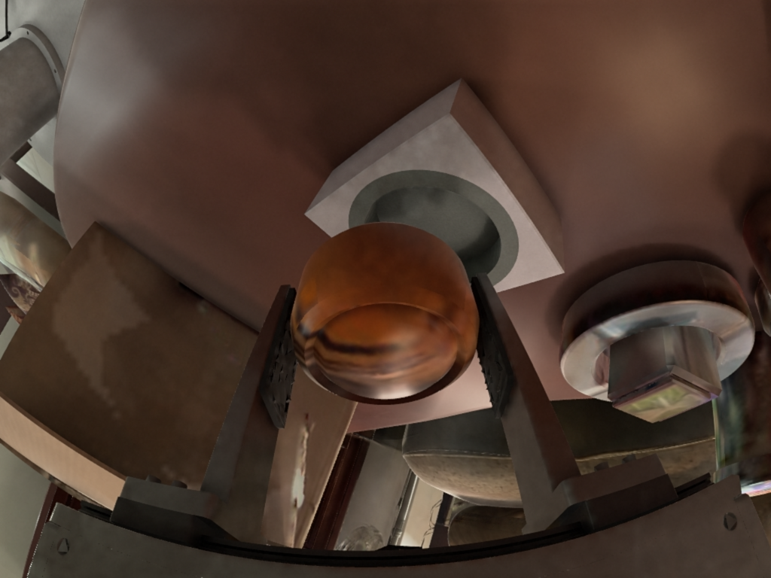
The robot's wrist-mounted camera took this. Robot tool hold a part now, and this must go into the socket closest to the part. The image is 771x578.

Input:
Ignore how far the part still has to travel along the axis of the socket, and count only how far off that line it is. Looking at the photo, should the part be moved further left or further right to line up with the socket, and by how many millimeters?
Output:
Further right, 13.7 mm

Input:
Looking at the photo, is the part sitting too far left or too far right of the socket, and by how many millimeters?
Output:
Too far left, 13.7 mm

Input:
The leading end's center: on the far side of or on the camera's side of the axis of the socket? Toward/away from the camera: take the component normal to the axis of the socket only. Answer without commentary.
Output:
camera's side

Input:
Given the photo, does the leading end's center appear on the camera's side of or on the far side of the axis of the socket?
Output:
camera's side

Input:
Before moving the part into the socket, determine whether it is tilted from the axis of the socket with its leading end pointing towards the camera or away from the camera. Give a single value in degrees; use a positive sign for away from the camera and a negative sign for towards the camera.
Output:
18

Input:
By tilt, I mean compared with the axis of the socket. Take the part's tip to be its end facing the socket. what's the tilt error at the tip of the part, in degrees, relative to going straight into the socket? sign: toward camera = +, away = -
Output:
-18°

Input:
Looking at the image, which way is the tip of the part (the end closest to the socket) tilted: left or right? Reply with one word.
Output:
left

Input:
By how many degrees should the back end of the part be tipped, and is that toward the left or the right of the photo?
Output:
14°, toward the left.

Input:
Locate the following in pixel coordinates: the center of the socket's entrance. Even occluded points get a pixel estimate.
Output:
(430, 242)

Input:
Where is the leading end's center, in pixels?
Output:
(384, 288)

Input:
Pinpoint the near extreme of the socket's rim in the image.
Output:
(449, 190)

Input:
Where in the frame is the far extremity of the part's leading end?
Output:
(374, 340)

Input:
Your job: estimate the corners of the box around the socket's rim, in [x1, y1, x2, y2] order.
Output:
[364, 186, 501, 286]

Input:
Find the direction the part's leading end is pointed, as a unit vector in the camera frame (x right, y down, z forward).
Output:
[-0.02, -0.64, 0.77]

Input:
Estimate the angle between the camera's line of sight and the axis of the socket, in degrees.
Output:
47 deg

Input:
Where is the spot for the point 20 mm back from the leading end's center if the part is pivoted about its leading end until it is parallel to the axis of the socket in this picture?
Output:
(369, 329)

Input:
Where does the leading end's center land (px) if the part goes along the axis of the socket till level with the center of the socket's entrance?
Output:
(406, 226)

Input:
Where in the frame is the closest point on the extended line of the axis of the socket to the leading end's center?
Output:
(412, 305)
